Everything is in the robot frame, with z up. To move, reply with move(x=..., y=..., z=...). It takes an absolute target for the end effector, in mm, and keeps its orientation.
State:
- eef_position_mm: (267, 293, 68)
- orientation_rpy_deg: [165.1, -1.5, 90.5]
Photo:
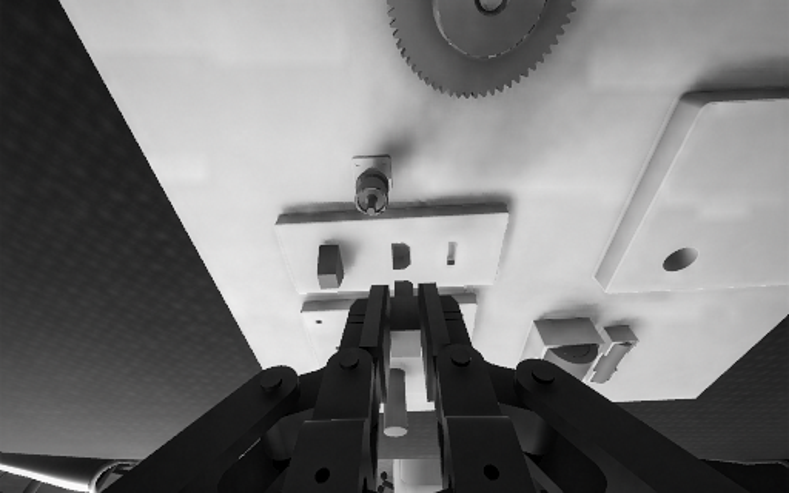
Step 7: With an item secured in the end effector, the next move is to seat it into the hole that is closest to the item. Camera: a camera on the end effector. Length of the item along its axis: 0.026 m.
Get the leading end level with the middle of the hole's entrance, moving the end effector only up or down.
move(x=267, y=293, z=38)
